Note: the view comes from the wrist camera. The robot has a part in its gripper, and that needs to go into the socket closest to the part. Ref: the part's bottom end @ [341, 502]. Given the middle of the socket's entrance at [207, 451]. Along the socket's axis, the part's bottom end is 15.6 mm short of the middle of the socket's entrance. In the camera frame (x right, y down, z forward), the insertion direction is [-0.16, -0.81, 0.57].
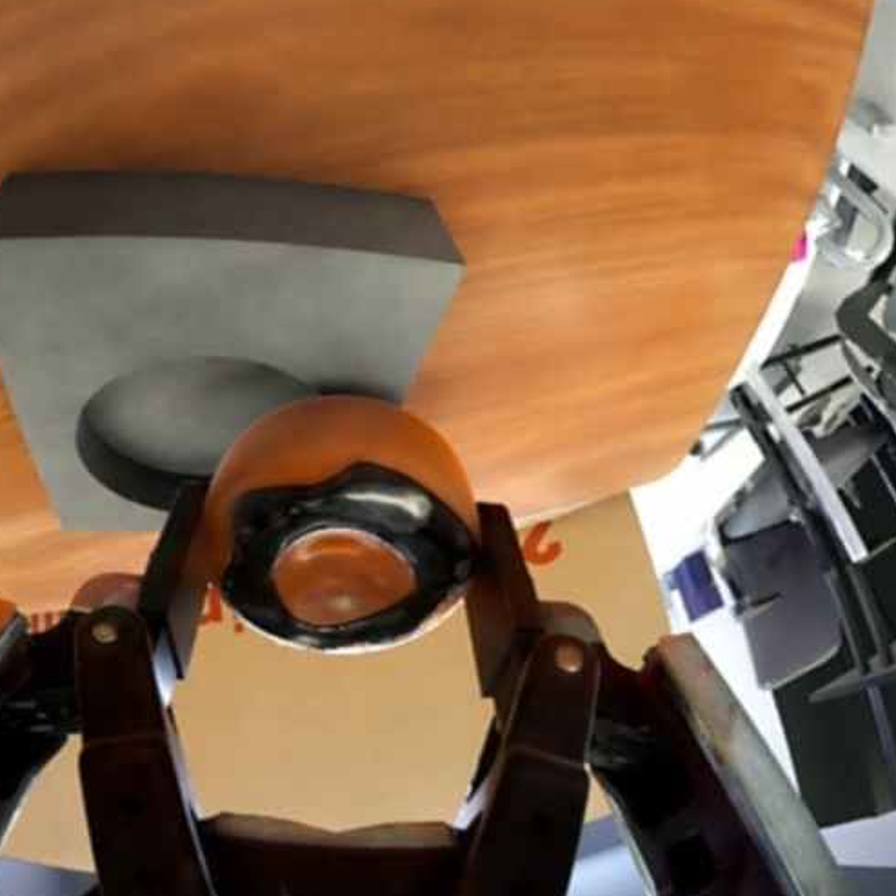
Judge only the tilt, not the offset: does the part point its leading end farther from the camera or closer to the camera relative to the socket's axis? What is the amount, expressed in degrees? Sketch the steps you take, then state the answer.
If it were straight, the part would be seen about 62° from end-on
It's seen about 38° from end-on
Its tail end leans 62 - 38 = 24° closer to the camera, so its leading end points farther from the camera
So: 24° farther
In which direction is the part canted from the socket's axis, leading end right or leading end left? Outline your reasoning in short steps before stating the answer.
Leading end at [341, 502]
20 mm back along its center line: [339, 561]
If it were straight, that would be at [355, 581]
The difference has a component of 17.1 px left
At about 4.67 px/mm, that's 17.1 / 4.67 = 3.7 mm
Its tail end leans asin(3.7 / 20) = 11° that way, so its leading end points right
So: right
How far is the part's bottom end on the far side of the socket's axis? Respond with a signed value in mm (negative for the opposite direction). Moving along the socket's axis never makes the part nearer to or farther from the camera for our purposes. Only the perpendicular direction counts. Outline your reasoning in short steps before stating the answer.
Leading end at [341, 502], socket at [207, 451]
Gap along the axis ≈ 15.6 mm
Pushed straight in, it lands at [332, 448]
Its miss has a component of 9.0 px farther from the camera
Scale that way ≈ 2.33 px/mm
Offset = 9.0 / 2.33 = 3.9 mm
So: 3.9
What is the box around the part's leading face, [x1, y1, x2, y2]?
[220, 392, 463, 586]
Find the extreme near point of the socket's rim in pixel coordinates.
[184, 356]
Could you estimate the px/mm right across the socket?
4.0
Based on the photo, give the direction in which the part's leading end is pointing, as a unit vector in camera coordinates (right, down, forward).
[0.01, -0.53, 0.85]
